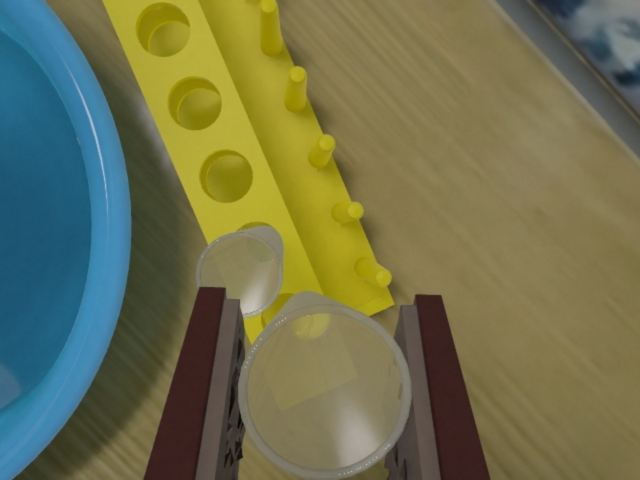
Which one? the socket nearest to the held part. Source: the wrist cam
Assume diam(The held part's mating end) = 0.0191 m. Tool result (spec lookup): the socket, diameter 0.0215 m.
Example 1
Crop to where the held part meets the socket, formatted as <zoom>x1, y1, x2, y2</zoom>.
<zoom>200, 220, 370, 390</zoom>
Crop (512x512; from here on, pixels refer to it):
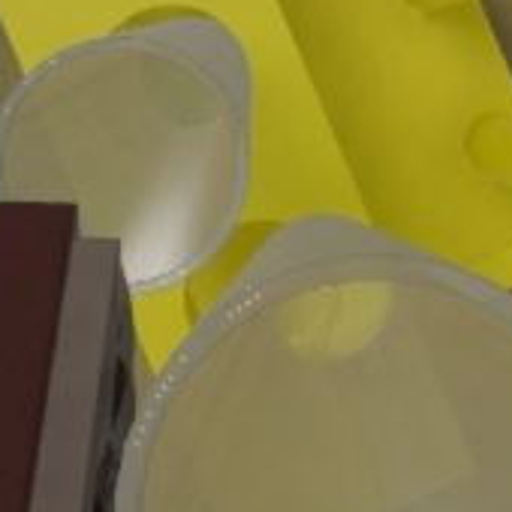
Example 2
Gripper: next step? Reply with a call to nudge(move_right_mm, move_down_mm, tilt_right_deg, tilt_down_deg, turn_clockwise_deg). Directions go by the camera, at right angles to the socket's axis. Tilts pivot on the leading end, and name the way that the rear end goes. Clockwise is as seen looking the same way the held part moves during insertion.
nudge(-8.1, 2.3, 1, 5, 0)
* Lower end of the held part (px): [323, 285]
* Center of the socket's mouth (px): [263, 300]
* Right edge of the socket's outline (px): [344, 299]
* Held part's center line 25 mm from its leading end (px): [325, 294]
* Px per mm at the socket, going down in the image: 7.3
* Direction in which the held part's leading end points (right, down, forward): [-0.03, 0.07, 1.00]
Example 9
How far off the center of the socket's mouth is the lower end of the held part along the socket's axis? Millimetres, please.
Can't tell exactly from nearly end-on: probably 0 to 19 mm. A side view would help.
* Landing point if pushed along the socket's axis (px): [323, 282]
